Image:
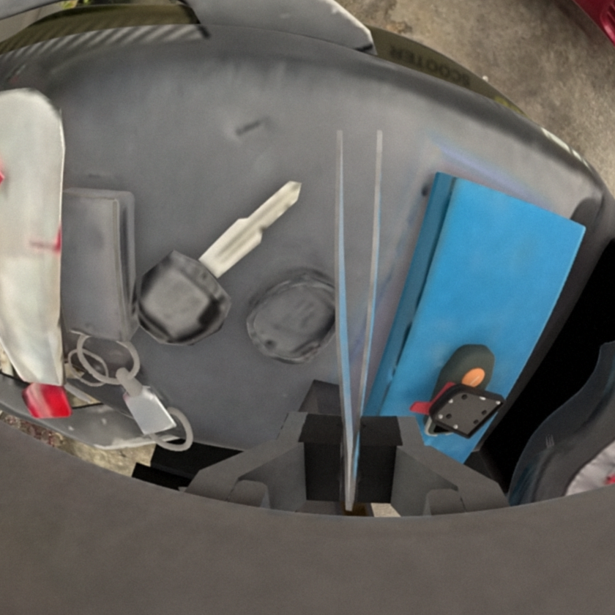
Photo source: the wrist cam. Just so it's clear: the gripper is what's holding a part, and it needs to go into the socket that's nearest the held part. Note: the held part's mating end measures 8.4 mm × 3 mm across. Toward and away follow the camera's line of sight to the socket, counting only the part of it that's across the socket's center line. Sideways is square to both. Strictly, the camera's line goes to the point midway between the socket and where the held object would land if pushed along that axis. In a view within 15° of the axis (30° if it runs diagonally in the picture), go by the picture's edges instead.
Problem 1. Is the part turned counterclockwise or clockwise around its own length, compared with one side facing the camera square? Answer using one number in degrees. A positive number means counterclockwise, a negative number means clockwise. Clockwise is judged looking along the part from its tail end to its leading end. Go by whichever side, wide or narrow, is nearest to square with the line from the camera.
-8
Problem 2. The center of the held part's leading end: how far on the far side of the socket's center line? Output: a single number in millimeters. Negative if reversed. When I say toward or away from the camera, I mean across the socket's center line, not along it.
-4
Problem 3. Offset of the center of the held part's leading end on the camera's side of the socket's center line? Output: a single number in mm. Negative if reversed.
4
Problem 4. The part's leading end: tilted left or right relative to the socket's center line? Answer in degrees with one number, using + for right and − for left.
20
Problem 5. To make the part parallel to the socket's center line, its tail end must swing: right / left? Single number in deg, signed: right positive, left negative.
20
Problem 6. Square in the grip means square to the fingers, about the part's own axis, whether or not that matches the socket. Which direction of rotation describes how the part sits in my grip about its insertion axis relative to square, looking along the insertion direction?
Clockwise
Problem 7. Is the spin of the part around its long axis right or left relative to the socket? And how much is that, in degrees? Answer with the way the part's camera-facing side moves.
Left, 21°
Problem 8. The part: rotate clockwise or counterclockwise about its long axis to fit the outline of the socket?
Counterclockwise
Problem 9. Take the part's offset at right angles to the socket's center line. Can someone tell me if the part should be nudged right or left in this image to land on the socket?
It should be nudged right.
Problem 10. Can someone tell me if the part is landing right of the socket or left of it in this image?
It's landing left of it.
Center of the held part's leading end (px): (350, 504)
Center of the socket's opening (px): (357, 521)
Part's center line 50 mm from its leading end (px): (353, 386)
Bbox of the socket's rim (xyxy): [343, 505, 372, 538]
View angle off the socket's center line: 38°
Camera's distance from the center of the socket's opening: 13.0 cm
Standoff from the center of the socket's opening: 10 mm
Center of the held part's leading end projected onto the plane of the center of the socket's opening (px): (338, 517)
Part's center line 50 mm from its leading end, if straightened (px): (431, 403)
